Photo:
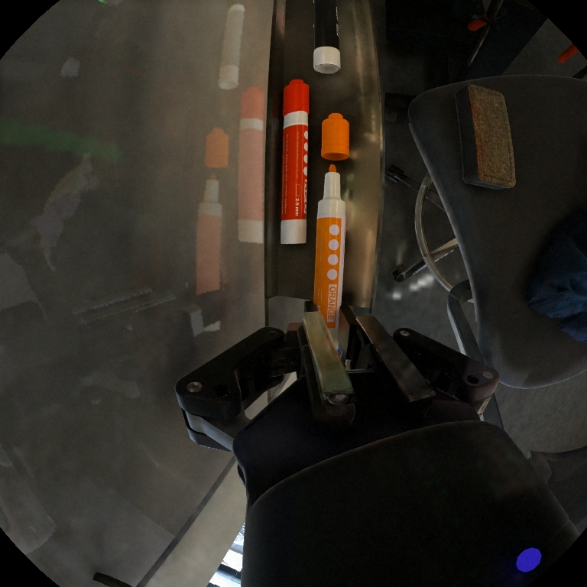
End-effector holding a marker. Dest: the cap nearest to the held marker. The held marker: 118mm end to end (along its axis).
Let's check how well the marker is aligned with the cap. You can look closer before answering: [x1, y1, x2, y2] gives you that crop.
[280, 120, 380, 220]
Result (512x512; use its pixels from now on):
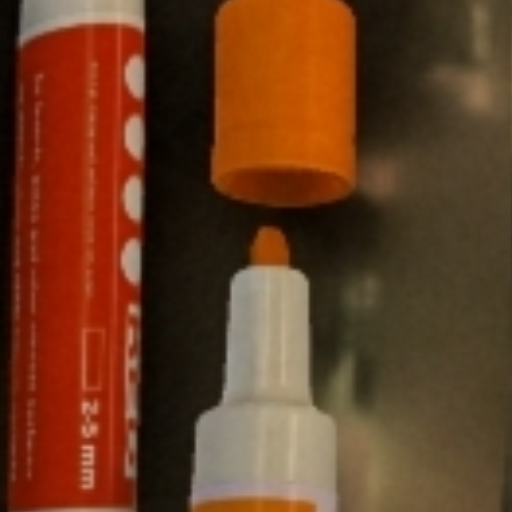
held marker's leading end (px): (270, 230)
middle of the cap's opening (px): (283, 186)
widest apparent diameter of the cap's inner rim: 110 px
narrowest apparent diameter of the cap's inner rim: 33 px
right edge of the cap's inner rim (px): (339, 188)
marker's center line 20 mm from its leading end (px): (270, 382)
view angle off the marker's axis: 68°
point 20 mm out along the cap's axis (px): (281, 335)
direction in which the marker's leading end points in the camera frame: [0.03, -0.99, -0.12]
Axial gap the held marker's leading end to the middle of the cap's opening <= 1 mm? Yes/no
no
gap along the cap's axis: 7 mm
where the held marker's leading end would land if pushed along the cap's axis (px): (270, 175)
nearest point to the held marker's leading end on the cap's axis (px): (283, 239)
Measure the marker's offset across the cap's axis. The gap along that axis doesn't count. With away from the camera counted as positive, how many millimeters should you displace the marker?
4 mm
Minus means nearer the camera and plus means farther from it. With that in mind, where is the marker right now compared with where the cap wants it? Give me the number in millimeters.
-4 mm
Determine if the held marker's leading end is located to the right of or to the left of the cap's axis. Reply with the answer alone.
left
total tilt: 6°
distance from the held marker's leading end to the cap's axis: 5 mm
